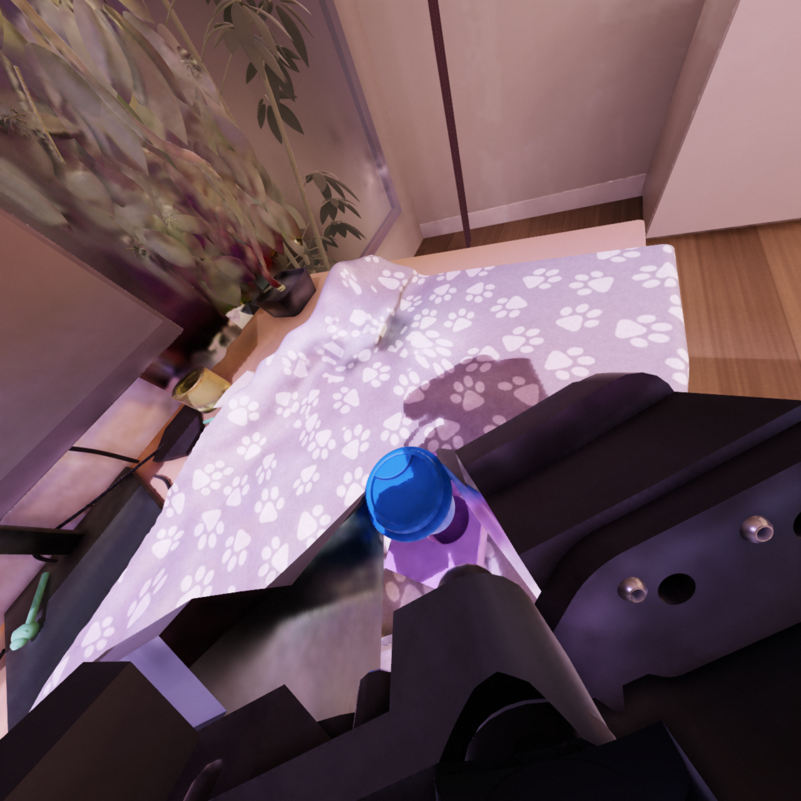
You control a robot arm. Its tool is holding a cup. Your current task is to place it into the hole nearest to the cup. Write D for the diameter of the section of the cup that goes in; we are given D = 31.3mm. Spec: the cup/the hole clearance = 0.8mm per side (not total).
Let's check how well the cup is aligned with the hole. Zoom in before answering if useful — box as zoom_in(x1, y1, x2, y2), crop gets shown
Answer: zoom_in(390, 460, 490, 560)
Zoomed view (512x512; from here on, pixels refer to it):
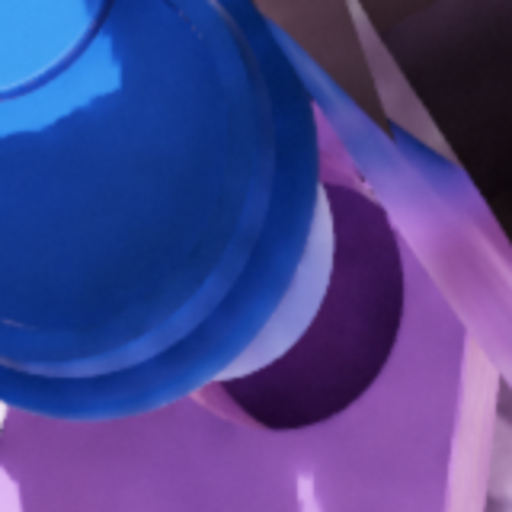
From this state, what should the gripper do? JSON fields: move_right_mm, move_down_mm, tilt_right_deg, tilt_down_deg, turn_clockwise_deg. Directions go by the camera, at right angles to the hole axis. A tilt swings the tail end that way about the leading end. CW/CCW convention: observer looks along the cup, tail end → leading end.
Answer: {"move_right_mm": 0.3, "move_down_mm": 0.1, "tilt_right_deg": 0, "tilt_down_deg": 0, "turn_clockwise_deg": 0}
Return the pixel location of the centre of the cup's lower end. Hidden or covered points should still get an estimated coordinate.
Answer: (208, 238)
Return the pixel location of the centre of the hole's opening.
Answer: (265, 274)
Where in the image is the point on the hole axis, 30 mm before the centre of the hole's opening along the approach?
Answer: (197, 230)
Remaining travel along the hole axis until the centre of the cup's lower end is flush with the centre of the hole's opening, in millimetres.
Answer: 25.0 mm
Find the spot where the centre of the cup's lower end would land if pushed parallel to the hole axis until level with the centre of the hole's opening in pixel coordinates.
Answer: (263, 274)
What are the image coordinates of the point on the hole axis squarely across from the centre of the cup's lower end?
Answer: (210, 239)
